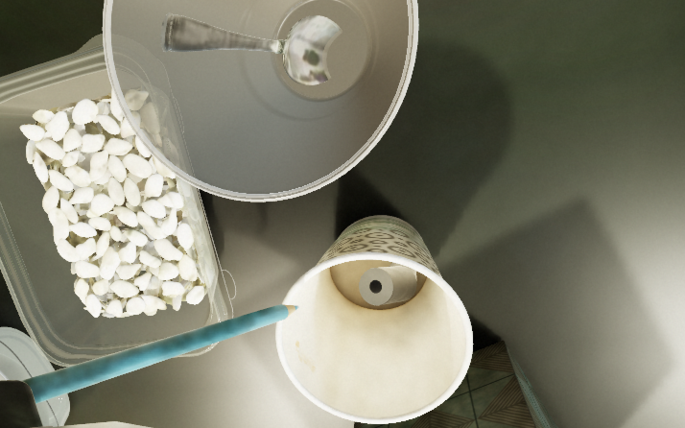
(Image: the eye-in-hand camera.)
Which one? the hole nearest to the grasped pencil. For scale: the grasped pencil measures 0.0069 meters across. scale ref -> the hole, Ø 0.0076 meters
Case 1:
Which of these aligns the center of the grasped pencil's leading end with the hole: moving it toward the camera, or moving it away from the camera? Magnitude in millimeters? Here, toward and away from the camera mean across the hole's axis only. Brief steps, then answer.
Leading end at (298, 306), hole at (375, 286)
Gap along the axis ≈ 78.4 mm
Pushed straight in, it lands at (378, 295)
Its miss has a component of 1.1 px toward the camera
Scale that way ≈ 1.63 px/mm
Offset = 1.1 / 1.63 = 0.7 mm
Final answer: away, 0.7 mm

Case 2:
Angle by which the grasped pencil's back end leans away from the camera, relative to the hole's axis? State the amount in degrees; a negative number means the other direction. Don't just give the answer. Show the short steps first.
Leading end at (298, 306)
50 mm back along its center line: (233, 327)
If it were straight, that would be at (225, 317)
The difference has a component of 6.1 px toward the camera
At about 1.91 px/mm, that's 6.1 / 1.91 = 3.2 mm
Its back end leans asin(3.2 / 50) = 4° that way, so its leading end points away from the camera
Final answer: -4
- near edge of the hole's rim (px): (381, 285)
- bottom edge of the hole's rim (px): (376, 293)
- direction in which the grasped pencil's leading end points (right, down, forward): [0.59, -0.12, 0.80]
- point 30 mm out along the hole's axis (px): (348, 289)
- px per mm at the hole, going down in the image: 1.8
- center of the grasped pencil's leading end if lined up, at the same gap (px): (295, 296)
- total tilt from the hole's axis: 6°
